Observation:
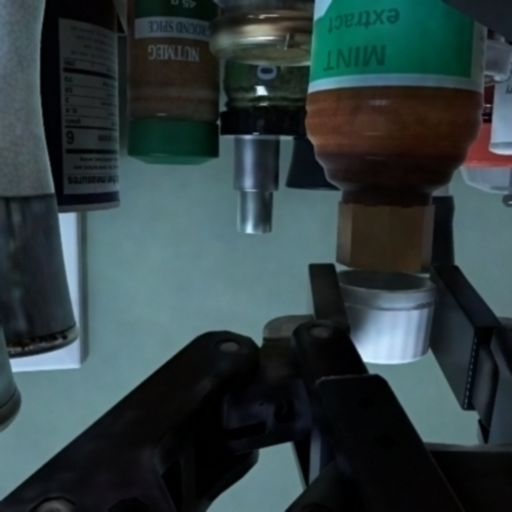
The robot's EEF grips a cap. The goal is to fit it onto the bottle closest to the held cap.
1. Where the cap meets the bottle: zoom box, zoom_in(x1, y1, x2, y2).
zoom_in(300, 190, 490, 380)
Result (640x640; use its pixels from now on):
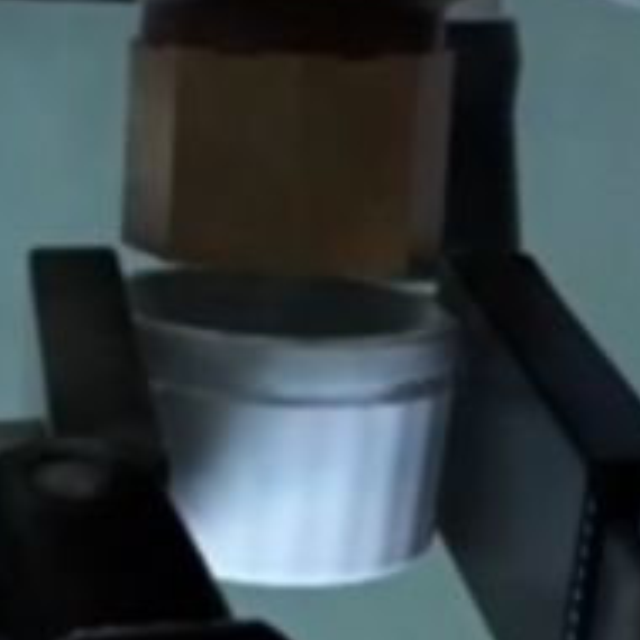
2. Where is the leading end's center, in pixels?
(271, 300)
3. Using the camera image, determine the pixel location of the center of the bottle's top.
(278, 249)
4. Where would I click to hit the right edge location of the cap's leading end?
(466, 313)
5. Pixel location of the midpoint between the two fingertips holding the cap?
(261, 359)
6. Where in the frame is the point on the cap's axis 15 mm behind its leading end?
(261, 480)
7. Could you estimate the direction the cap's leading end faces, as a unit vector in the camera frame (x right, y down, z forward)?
[0.02, -0.98, -0.18]
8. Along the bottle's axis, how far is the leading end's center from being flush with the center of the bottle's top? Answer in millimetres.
4.4 mm
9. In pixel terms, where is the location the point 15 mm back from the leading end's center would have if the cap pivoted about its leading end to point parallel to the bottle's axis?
(261, 482)
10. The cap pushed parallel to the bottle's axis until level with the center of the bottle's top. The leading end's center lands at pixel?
(274, 246)
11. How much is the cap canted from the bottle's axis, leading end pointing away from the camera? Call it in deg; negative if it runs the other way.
-1
